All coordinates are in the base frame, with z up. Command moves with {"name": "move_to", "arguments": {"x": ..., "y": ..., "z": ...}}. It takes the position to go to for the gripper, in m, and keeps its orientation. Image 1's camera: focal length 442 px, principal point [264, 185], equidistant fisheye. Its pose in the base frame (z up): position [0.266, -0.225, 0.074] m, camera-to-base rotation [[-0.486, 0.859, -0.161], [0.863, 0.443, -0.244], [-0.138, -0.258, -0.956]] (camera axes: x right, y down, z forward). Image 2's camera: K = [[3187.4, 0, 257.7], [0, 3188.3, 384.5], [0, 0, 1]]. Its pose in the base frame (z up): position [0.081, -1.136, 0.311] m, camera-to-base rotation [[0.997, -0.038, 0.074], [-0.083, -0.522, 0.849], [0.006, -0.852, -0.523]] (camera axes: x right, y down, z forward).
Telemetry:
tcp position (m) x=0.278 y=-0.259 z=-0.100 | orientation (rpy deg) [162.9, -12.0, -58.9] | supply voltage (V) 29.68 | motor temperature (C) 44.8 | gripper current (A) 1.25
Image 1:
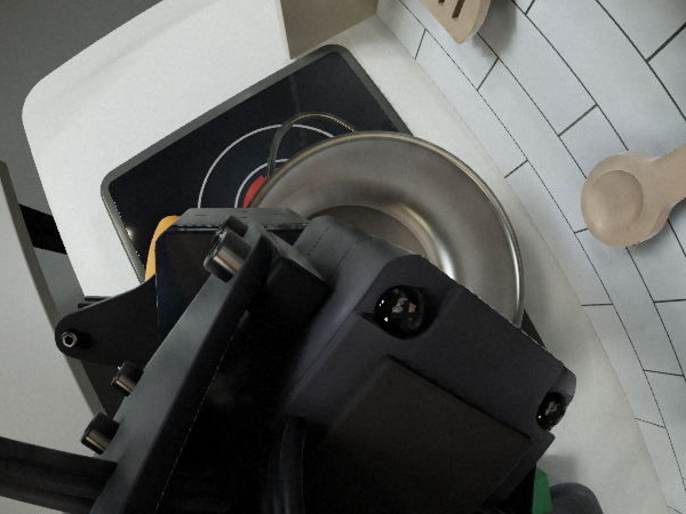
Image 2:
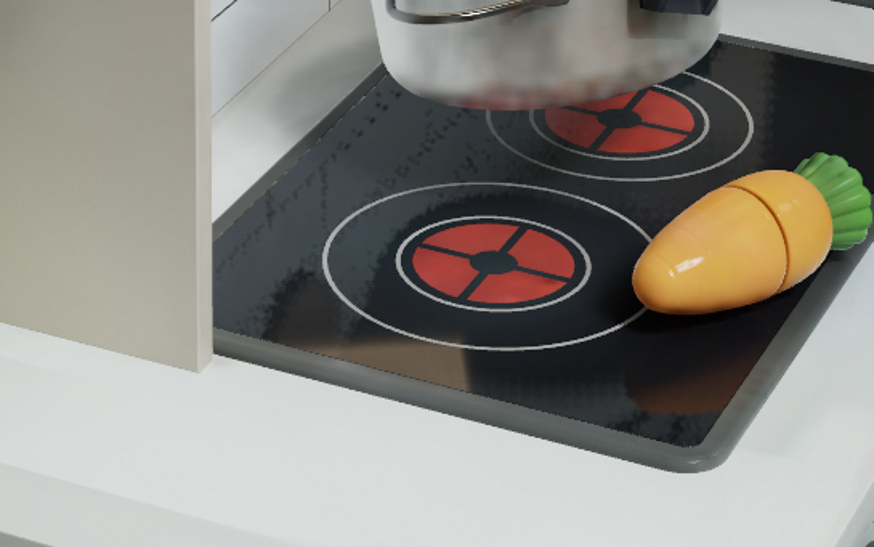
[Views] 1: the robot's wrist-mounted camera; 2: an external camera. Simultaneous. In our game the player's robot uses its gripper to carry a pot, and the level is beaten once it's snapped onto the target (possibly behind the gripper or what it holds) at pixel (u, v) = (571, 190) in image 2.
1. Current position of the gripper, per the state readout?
x=0.278 y=-0.259 z=-0.100
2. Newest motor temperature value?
44.8 C
